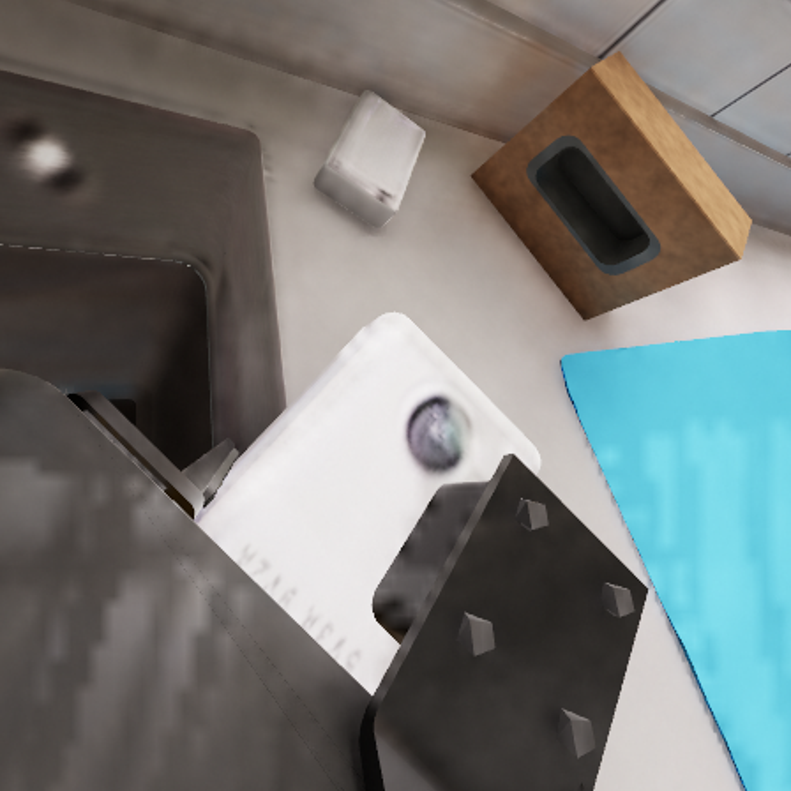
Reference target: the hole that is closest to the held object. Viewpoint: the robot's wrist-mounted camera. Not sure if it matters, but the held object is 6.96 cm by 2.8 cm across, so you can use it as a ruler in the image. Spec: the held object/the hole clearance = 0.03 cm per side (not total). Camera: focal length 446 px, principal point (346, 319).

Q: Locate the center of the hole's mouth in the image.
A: (590, 208)
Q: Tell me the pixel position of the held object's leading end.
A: (457, 383)
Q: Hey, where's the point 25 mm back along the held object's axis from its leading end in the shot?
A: (411, 440)
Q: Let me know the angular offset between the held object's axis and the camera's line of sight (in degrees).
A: 66.4°
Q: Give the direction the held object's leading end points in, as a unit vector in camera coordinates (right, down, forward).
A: [0.66, -0.67, 0.35]
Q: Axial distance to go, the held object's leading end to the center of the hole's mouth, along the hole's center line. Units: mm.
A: 161 mm
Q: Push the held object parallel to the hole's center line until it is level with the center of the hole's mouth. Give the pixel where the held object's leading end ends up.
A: (602, 206)
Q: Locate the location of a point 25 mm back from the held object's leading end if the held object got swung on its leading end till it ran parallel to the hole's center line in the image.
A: (416, 432)
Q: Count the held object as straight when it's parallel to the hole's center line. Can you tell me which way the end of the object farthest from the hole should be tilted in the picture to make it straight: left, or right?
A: Right
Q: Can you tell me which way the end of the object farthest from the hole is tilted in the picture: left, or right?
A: Left
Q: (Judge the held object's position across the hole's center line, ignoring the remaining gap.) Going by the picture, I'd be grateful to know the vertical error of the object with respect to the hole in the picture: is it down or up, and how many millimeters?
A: Up, 3 mm
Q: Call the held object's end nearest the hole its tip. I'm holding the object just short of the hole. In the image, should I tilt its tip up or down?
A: Down
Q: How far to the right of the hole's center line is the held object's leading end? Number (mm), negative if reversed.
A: 5
